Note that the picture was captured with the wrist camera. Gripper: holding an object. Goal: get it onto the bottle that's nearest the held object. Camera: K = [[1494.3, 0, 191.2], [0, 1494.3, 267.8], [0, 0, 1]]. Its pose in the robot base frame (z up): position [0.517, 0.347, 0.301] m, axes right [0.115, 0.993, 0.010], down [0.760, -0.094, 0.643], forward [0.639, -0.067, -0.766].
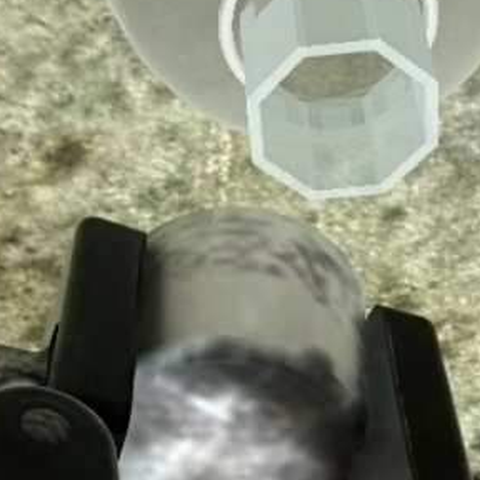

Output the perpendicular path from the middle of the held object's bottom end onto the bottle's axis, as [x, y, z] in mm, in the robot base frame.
[-12.4, 13.9, 0.0]

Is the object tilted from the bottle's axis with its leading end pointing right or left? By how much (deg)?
4 degrees right

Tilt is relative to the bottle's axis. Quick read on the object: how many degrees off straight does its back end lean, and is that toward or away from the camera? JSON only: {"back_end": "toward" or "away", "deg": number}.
{"back_end": "toward", "deg": 3}

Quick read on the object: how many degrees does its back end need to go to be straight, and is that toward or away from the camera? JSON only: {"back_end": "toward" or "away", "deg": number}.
{"back_end": "away", "deg": 3}

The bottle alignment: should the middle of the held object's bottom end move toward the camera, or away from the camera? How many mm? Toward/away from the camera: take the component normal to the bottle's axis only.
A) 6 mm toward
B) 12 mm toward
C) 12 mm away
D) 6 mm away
B

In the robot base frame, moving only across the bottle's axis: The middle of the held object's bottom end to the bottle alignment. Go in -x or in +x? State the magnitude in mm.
12 mm -x

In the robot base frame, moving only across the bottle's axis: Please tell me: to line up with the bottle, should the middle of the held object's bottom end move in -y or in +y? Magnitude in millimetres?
14 mm +y

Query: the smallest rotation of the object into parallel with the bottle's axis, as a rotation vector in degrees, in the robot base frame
[-4, 2, 0]

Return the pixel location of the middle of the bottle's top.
(343, 123)

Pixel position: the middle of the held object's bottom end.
(237, 309)

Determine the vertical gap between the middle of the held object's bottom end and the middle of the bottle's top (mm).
16

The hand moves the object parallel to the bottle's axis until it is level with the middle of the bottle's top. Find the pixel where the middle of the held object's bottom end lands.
(233, 219)
